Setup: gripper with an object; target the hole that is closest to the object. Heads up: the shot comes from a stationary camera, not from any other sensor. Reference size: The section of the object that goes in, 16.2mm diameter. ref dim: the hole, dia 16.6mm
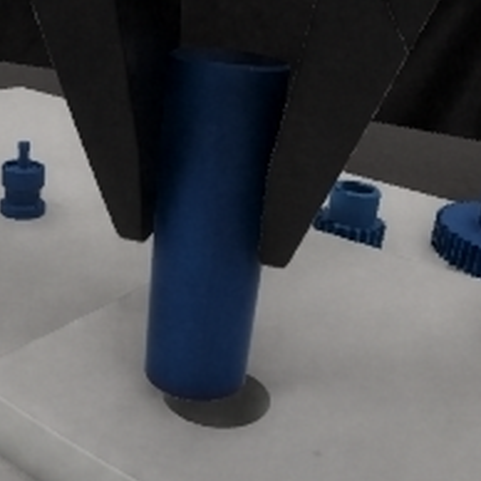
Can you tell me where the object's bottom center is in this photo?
(195, 373)
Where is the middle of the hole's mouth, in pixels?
(216, 394)
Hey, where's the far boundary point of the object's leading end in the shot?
(199, 346)
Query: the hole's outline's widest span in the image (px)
108 px
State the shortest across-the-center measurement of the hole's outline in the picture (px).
61 px
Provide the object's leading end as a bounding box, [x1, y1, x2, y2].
[144, 345, 245, 403]
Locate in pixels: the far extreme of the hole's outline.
(219, 365)
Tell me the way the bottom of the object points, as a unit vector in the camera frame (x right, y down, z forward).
[-0.12, 0.96, 0.27]
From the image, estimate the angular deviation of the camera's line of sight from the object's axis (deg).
55°
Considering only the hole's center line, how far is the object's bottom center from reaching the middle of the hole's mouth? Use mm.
1.7 mm
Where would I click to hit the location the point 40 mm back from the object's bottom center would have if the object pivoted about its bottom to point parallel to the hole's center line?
(224, 125)
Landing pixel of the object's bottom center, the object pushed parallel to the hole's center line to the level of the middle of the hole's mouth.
(194, 381)
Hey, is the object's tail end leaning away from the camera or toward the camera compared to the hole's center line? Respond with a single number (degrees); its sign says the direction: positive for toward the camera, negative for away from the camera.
1
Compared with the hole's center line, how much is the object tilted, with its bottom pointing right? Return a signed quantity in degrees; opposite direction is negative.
1
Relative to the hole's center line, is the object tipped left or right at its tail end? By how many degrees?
left, 1°
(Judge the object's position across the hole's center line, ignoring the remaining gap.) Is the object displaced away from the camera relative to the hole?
Yes
